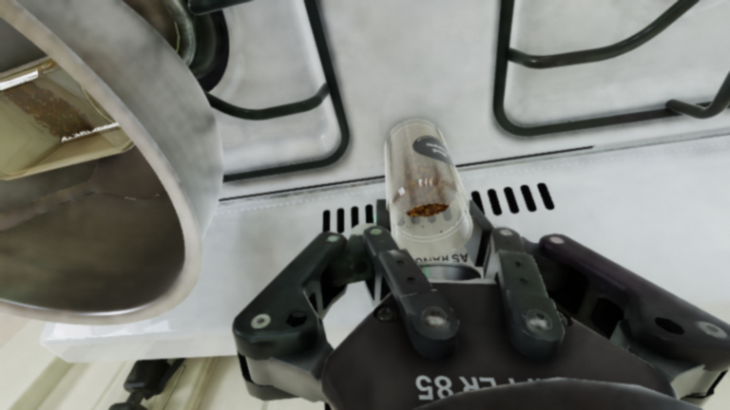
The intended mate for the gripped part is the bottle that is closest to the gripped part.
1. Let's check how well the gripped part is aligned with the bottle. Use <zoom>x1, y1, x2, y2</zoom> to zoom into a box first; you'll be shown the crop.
<zoom>320, 120, 540, 340</zoom>
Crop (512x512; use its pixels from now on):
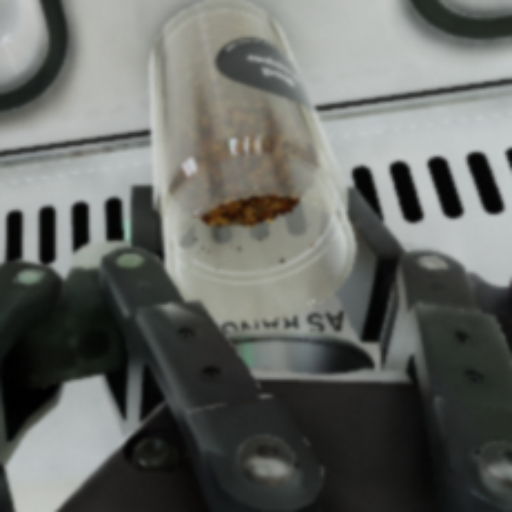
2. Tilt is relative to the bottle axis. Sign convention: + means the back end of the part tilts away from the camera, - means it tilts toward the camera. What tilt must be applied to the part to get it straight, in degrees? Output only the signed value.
-13
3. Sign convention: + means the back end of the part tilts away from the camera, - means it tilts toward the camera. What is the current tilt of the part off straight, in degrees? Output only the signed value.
+13
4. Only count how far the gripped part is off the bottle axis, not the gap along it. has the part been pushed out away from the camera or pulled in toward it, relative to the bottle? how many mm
pushed out away from the camera, 19.8 mm
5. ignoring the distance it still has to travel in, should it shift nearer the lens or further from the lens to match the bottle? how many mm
nearer the lens, 19.8 mm
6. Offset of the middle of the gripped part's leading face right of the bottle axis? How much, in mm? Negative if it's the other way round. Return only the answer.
-4.4
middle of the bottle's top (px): x=259, y=262
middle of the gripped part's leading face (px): x=260, y=376
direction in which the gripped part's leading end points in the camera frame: [0.03, -0.79, 0.62]
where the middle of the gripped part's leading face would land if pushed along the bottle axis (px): x=251, y=326
